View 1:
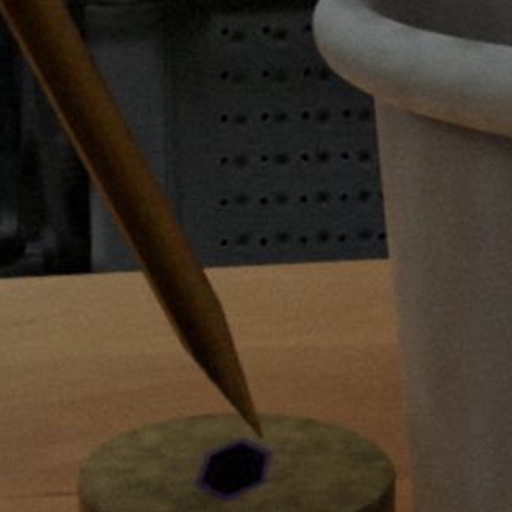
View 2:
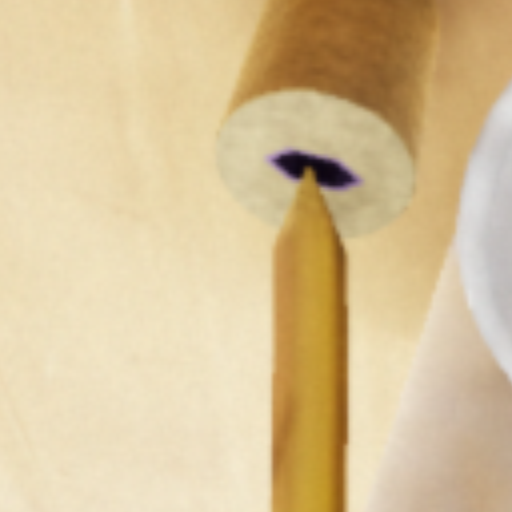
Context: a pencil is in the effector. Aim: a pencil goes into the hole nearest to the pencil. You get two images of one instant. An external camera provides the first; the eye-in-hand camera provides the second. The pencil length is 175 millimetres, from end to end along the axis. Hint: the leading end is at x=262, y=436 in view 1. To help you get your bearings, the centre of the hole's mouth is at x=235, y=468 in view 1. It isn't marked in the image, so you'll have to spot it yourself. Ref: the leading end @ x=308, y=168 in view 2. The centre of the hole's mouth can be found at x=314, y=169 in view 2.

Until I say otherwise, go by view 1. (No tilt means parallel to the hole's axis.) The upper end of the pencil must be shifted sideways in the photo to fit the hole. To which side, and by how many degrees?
Right, 23.4°
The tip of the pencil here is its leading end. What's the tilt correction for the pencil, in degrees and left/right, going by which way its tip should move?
23.4° left
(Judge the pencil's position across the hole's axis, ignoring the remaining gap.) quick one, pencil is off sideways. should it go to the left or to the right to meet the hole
to the left
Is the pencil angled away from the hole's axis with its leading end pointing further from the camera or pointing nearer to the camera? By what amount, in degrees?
further, 11.1 deg
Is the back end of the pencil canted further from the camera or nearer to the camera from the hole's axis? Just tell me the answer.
nearer
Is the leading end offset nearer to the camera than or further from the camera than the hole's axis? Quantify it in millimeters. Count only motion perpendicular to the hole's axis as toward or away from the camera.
further, 0.5 mm
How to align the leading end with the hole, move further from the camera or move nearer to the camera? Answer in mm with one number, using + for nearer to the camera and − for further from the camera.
0.5
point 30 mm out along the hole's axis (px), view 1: x=230, y=201
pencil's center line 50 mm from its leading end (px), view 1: x=49, y=37
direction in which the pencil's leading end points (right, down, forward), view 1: [0.45, 0.76, 0.47]
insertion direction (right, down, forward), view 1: [0.05, 0.92, 0.38]
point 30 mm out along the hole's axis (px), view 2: x=283, y=288
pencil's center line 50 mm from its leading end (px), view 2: x=309, y=451
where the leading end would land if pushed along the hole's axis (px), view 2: x=312, y=156
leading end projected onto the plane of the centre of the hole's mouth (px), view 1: x=262, y=466
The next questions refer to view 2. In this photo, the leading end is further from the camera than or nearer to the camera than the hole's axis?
nearer
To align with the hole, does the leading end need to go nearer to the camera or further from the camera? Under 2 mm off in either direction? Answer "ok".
further
